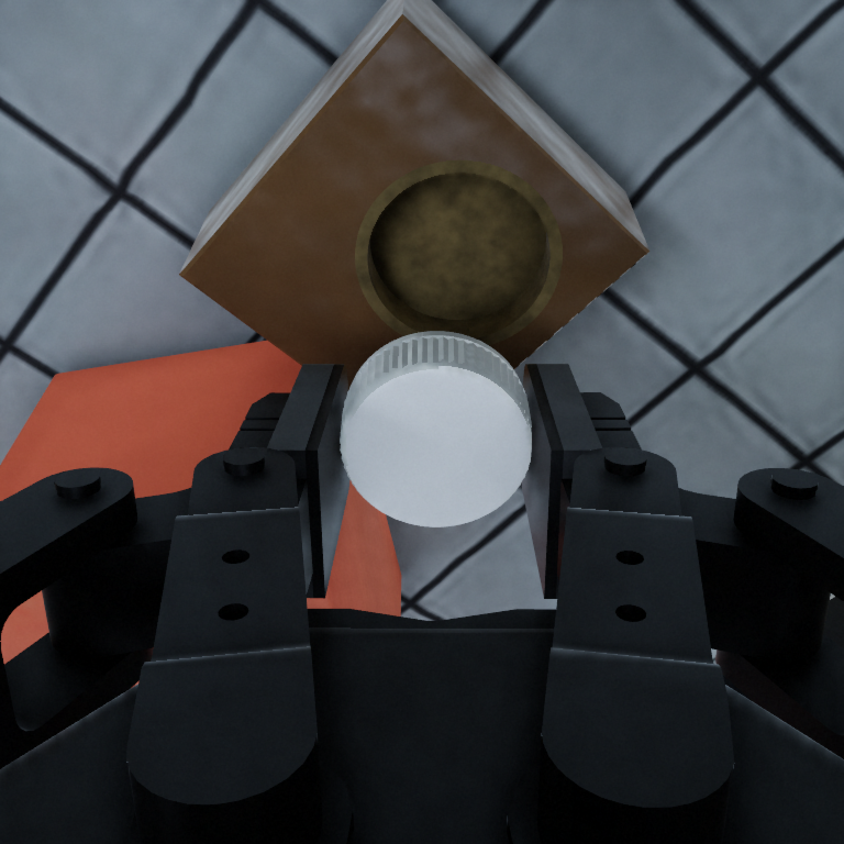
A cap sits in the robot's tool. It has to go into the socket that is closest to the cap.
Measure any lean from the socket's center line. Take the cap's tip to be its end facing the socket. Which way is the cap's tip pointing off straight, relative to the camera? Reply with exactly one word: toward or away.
away
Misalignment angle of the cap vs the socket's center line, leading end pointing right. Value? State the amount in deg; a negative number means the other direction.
-0.4
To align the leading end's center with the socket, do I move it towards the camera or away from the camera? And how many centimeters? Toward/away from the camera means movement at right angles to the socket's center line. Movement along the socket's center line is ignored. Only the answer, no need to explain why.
towards, 1.66 cm
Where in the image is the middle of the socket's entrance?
x=458, y=260
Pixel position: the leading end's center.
x=436, y=413
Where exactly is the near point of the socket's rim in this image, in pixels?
x=457, y=172
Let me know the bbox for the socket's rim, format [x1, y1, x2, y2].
[368, 173, 550, 339]
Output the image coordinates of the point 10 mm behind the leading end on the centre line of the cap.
x=436, y=444
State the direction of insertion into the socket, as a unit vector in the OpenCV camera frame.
[0.01, -0.57, 0.82]
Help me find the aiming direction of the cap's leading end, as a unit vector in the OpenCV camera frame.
[0.01, -0.48, 0.88]
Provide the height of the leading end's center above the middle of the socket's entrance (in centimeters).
2.11 cm
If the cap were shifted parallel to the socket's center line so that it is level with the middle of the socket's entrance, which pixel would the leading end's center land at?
x=436, y=346
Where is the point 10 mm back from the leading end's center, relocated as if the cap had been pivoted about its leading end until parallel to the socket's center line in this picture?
x=436, y=450
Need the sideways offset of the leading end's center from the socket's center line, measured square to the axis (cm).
1.71 cm
